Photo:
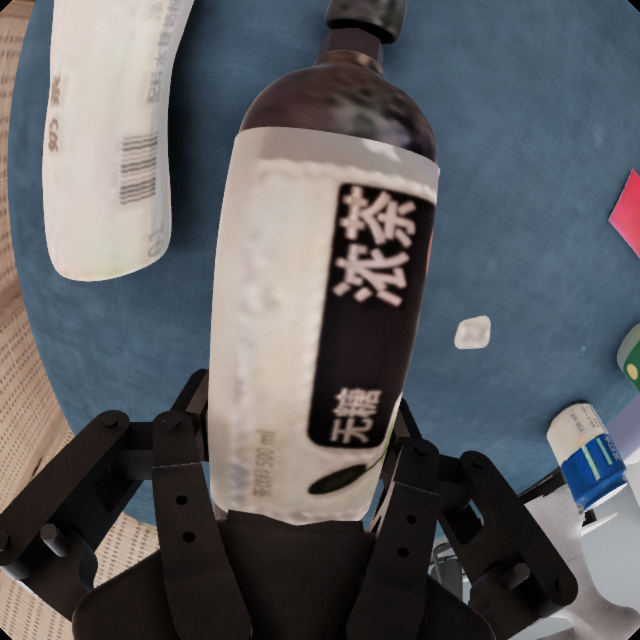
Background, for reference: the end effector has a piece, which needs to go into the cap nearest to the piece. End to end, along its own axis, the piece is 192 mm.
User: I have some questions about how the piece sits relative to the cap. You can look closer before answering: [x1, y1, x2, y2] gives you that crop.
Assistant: [170, 0, 490, 320]
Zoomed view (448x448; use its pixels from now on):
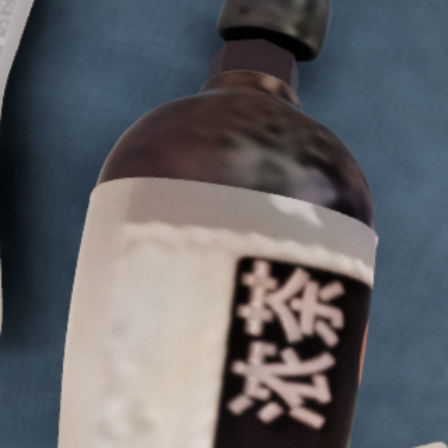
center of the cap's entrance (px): [267, 44]
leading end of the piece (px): [255, 64]
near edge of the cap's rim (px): [272, 29]
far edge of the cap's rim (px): [263, 56]
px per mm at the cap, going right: 3.8
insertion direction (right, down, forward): [0.23, -0.79, -0.57]
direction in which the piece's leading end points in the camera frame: [0.14, -0.97, -0.20]
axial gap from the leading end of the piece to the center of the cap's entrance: 7.3 mm
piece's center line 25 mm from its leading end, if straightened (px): [232, 146]
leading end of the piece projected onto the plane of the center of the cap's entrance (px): [262, 42]
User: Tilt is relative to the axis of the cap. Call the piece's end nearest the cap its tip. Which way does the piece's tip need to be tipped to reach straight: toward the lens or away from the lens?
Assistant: Toward the lens, by 24°.
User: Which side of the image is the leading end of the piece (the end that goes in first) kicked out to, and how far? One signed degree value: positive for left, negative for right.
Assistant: 5°
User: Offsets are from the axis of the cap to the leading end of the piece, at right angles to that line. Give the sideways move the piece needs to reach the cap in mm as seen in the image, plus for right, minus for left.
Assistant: +1.5 mm
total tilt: 24°
